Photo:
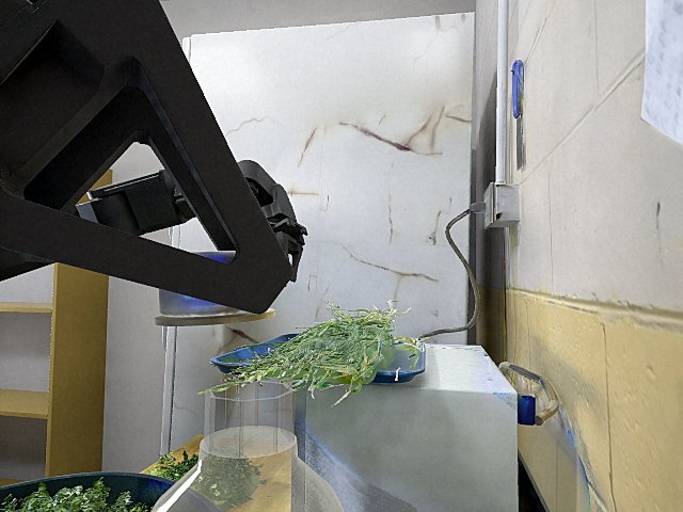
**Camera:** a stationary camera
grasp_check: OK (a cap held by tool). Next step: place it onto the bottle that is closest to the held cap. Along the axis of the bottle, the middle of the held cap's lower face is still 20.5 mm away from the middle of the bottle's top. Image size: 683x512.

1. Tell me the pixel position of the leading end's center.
(216, 318)
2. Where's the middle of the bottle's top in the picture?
(250, 389)
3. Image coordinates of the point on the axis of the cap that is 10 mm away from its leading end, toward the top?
(215, 283)
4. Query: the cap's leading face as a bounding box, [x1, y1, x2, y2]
[154, 312, 275, 326]
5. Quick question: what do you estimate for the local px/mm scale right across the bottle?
3.6
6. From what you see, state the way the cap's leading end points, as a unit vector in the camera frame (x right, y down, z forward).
[0.05, 1.00, -0.03]
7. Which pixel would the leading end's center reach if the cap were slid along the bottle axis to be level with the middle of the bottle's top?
(214, 392)
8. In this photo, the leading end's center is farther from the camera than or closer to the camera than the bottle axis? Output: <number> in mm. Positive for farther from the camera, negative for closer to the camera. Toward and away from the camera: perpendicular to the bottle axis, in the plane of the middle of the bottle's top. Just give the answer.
-1.6
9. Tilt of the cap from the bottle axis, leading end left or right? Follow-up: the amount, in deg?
4 deg right
